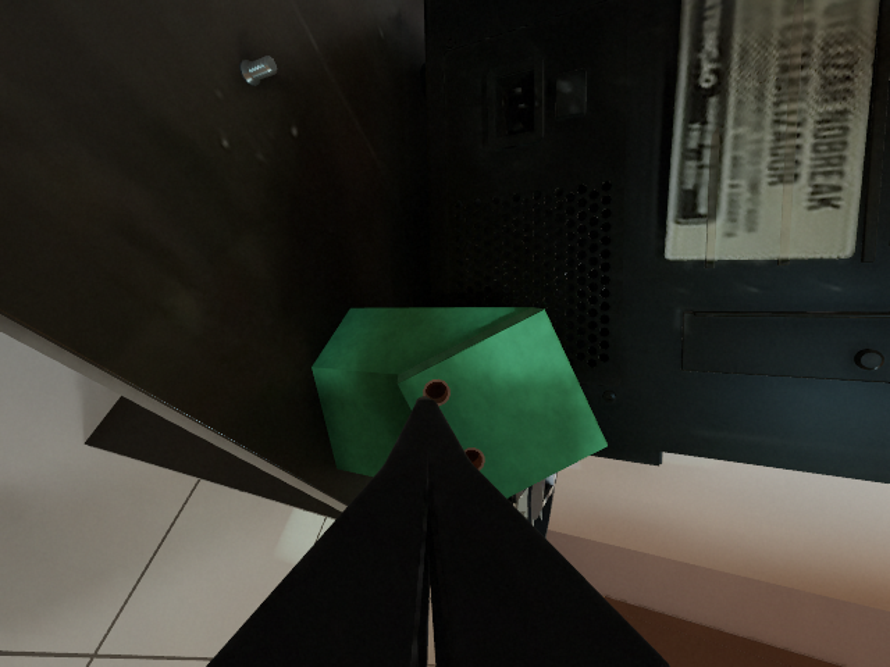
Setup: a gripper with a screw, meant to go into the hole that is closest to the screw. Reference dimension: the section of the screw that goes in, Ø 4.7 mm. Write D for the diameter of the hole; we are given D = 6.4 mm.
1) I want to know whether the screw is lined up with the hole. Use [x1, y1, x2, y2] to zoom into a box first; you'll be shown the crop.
[350, 310, 490, 450]
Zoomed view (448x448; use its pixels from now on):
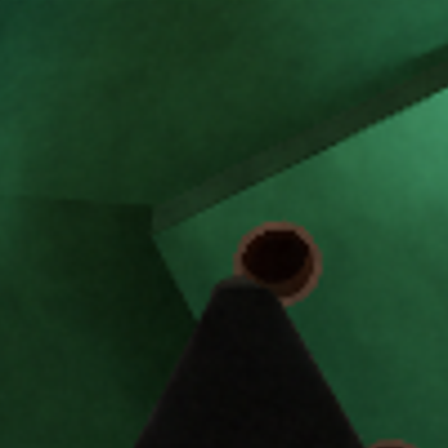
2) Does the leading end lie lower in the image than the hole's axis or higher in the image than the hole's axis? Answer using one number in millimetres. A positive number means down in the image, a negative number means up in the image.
+2.1
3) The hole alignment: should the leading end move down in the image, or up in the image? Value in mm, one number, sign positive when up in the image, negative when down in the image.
+2.1
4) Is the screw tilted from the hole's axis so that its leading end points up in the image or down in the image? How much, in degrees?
Can't tell exactly from this view: somewhere between 81° up and 1° down. A closer look or another angle would help.
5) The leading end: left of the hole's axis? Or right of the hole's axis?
Left
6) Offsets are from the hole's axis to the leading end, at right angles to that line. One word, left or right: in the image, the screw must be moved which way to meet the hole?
right
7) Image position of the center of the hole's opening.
(277,264)
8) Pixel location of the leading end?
(236,294)
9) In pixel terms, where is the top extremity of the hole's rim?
(277,229)
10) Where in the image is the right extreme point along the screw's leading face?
(264,294)
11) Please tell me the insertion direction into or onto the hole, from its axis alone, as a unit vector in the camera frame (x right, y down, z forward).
[-0.08, -0.10, 0.99]
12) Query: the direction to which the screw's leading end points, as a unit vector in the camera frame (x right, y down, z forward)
[-0.05, -0.40, 0.91]
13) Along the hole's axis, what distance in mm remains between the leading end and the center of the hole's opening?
Hard to tell when looking along the axis: roughly 0 to 7 mm. A side view would settle it.
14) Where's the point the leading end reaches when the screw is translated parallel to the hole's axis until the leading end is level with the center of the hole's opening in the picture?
(236,287)
